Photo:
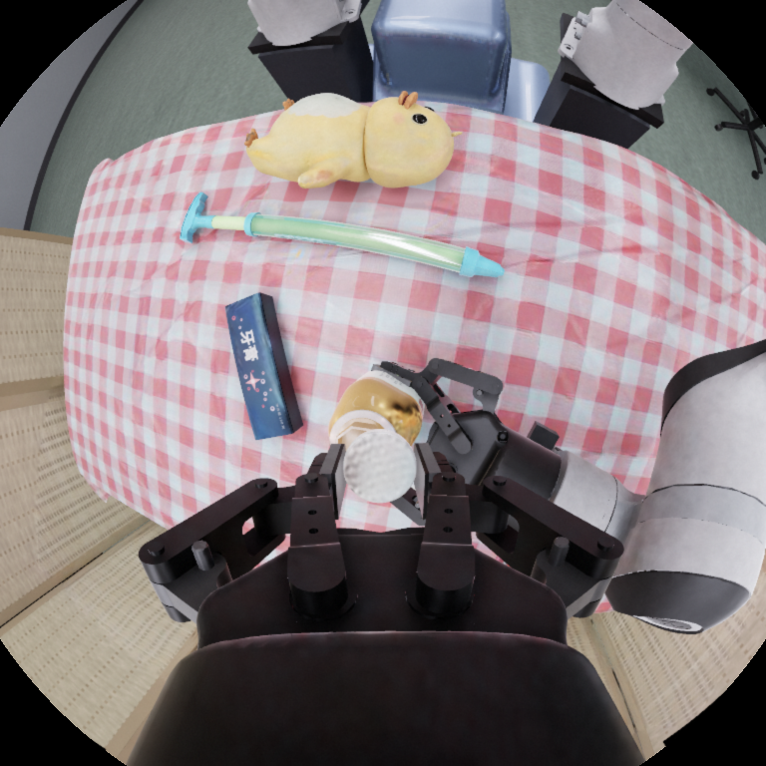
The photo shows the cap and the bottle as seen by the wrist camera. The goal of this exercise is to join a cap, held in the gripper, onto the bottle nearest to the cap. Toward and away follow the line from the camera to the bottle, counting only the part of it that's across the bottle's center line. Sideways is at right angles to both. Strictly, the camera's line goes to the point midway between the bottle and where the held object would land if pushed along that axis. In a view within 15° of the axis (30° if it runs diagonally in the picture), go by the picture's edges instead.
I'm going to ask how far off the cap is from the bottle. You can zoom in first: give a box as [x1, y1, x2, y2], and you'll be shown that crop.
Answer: [290, 350, 470, 530]
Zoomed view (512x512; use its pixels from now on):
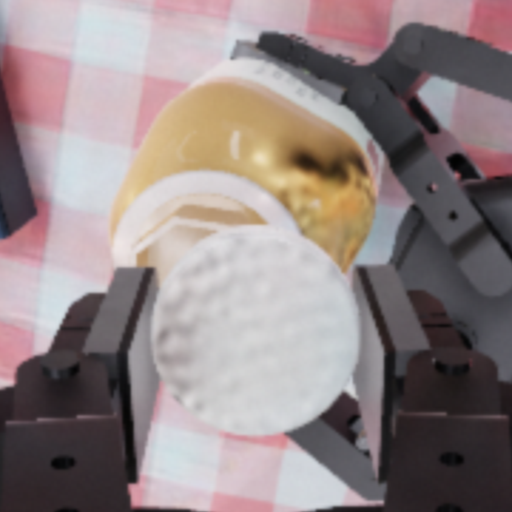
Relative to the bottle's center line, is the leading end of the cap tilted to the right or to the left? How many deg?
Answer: 2° left
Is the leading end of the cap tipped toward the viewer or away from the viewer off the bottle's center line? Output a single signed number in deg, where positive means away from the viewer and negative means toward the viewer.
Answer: 16
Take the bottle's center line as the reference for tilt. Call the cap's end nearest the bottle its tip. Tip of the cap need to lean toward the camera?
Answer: Yes
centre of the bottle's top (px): [196, 288]
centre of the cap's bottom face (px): [255, 323]
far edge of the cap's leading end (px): [213, 408]
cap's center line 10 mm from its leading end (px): [255, 333]
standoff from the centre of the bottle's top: 14.4 mm
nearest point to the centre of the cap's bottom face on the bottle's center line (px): [180, 316]
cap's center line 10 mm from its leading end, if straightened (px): [246, 345]
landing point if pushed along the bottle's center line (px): [266, 294]
